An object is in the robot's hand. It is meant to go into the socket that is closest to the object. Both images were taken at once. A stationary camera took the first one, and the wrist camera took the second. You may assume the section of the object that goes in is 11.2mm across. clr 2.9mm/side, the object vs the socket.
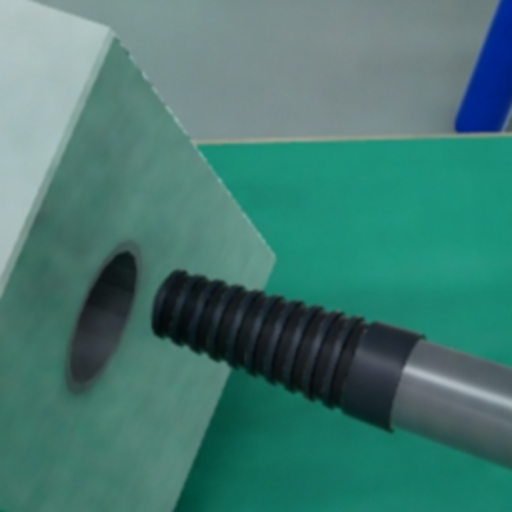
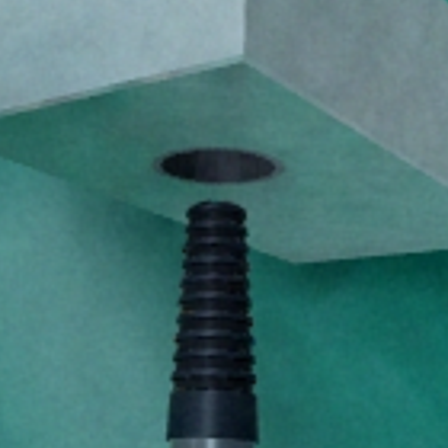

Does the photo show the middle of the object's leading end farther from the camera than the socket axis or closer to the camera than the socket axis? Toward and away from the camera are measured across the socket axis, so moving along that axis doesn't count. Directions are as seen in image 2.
Closer
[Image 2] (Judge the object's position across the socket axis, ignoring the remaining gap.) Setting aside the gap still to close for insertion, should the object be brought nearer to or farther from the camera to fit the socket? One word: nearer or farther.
farther
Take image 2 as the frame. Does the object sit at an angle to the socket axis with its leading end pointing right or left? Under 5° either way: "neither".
neither
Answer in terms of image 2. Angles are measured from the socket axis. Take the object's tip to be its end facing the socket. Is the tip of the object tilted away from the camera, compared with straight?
Yes
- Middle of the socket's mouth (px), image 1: [104, 317]
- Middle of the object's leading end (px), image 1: [161, 300]
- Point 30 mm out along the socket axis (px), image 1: [330, 403]
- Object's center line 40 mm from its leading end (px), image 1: [482, 409]
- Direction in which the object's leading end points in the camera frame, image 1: [-0.92, -0.30, 0.26]
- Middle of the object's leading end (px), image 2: [216, 206]
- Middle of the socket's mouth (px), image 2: [217, 167]
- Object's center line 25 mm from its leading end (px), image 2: [213, 392]
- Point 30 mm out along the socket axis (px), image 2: [213, 377]
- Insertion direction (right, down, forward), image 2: [0.04, -0.92, 0.39]
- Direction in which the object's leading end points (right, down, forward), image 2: [0.04, -0.90, 0.43]
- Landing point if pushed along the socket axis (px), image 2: [217, 153]
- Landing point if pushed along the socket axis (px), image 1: [103, 279]
